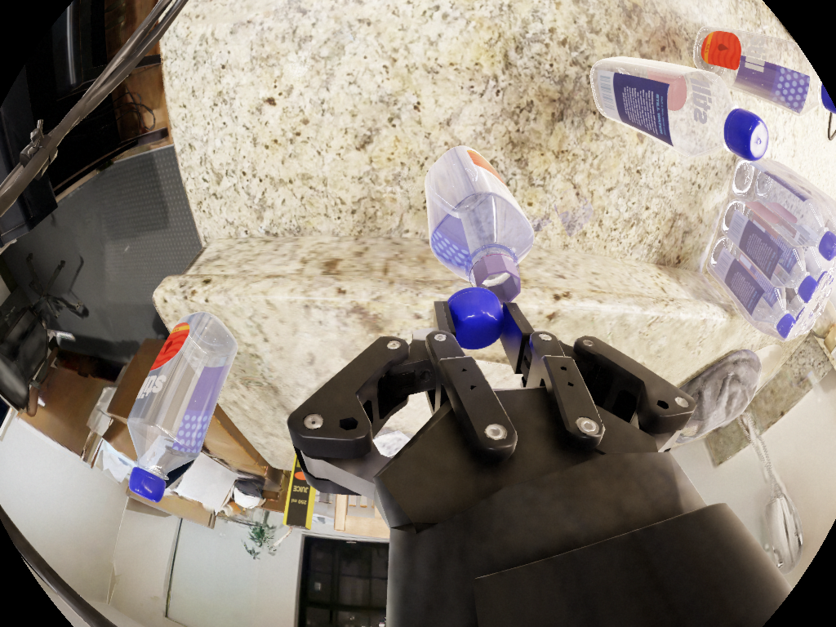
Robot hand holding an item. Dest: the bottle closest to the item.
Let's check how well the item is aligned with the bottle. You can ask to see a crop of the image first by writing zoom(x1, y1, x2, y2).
zoom(400, 230, 560, 390)
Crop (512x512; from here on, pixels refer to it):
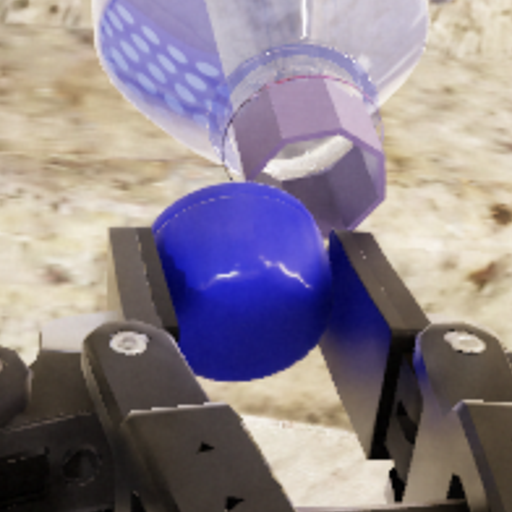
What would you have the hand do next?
Shift the item 0.0173 m right and 0.0036 m toward the camera. Then push it straight on.
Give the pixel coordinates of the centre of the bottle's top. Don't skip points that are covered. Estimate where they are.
(317, 189)
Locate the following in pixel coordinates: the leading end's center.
(229, 246)
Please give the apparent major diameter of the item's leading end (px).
177 px
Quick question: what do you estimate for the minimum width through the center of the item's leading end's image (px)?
129 px
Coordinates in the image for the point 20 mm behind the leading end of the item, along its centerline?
(245, 331)
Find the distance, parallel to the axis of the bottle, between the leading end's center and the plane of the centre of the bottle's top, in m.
0.0049 m
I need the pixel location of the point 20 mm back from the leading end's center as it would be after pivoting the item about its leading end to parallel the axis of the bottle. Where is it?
(245, 331)
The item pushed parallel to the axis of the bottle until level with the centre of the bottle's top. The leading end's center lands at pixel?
(225, 227)
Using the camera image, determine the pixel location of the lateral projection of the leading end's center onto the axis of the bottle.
(322, 207)
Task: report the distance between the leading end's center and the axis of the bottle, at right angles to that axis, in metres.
0.0177 m
